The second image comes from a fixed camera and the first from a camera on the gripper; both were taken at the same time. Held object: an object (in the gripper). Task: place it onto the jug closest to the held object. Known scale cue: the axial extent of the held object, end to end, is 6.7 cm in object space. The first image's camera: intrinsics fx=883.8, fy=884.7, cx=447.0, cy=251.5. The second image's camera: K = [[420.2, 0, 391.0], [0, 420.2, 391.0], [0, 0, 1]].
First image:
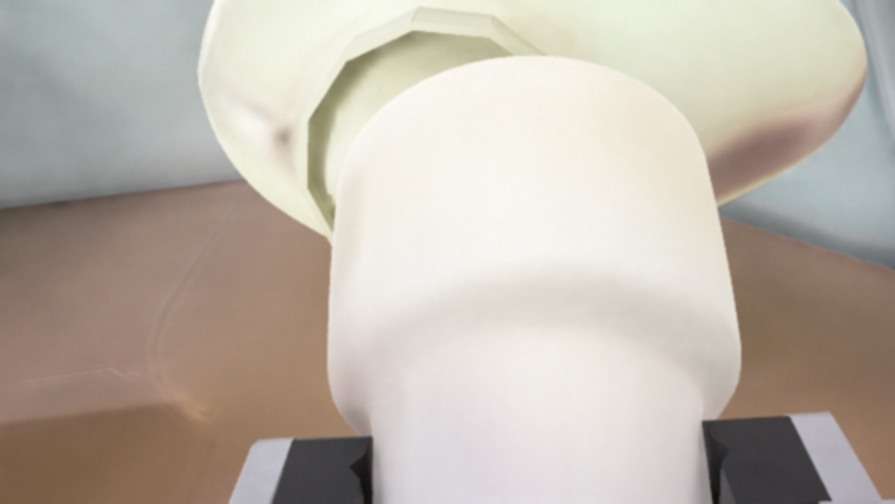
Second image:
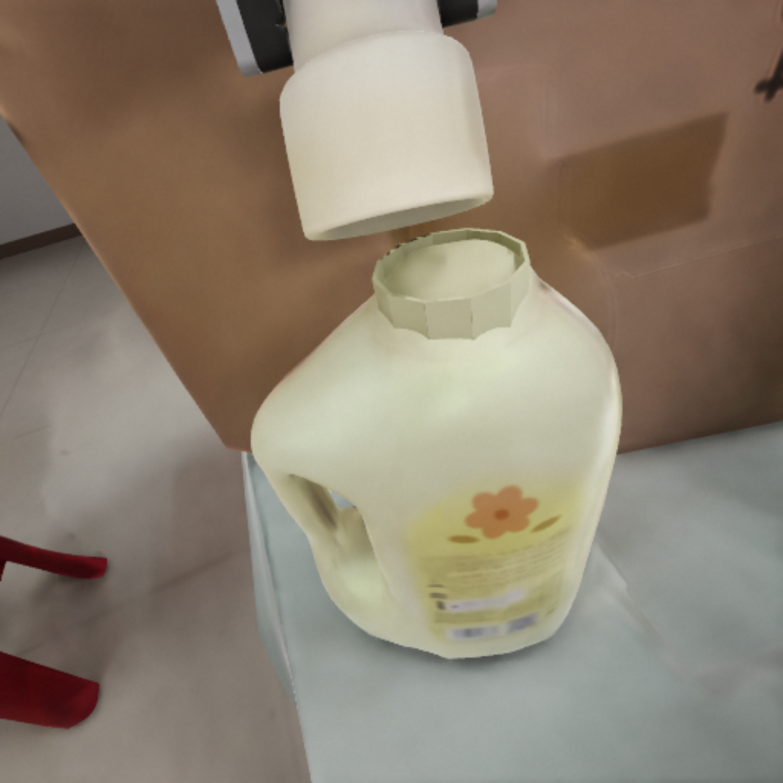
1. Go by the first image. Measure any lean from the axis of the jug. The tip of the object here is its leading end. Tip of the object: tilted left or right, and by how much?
Left by 4°
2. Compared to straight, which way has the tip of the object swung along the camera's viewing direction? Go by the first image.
Toward the camera
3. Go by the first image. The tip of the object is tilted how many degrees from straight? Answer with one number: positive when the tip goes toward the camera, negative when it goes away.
+24°
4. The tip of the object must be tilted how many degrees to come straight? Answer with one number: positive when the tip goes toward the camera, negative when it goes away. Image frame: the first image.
-24°
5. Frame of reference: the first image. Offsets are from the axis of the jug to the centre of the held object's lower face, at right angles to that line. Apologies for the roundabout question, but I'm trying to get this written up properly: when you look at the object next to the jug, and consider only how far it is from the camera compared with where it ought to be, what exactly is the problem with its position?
It's too close to the camera
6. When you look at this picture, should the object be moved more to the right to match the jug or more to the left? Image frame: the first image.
left
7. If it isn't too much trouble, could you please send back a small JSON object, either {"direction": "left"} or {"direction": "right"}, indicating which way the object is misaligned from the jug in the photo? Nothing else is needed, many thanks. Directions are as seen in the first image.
{"direction": "right"}
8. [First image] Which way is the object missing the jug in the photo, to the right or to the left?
It's missing it to the right.
